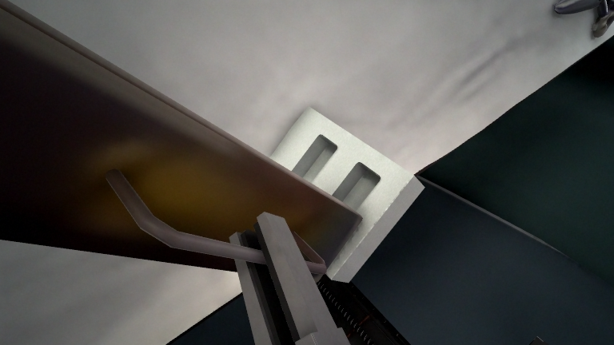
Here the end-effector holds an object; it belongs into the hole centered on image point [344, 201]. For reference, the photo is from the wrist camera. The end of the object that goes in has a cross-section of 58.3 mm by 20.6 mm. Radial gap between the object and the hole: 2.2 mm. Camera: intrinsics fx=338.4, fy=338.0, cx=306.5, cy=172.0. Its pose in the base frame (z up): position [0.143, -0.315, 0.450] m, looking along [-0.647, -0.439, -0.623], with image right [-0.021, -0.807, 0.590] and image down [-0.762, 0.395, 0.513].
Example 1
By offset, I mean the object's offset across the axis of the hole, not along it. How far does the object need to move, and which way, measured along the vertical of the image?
31.6 mm toward the top
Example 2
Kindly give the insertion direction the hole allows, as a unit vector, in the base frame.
[-0.77, -0.64, 0.00]
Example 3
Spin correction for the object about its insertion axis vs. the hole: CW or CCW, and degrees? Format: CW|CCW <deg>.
CW 3.3
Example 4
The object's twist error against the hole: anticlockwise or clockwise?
The twist error is anticlockwise.
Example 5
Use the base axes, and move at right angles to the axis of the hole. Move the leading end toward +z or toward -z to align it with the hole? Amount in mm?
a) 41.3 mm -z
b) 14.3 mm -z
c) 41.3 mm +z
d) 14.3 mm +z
b
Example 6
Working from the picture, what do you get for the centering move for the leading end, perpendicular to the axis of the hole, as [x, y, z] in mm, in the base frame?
[18.5, -22.0, -14.3]
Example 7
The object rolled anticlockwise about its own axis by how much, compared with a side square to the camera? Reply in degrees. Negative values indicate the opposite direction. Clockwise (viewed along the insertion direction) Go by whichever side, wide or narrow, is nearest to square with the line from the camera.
-19.4
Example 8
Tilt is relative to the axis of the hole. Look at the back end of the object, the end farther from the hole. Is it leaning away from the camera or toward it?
Toward it
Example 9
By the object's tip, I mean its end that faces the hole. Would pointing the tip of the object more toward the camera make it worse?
No
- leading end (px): (331, 243)
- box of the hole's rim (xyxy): [309, 160, 382, 244]
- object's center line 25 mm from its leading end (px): (314, 237)
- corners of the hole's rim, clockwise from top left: (358, 160), (382, 177), (329, 244), (309, 224)
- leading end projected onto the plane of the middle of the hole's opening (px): (333, 243)
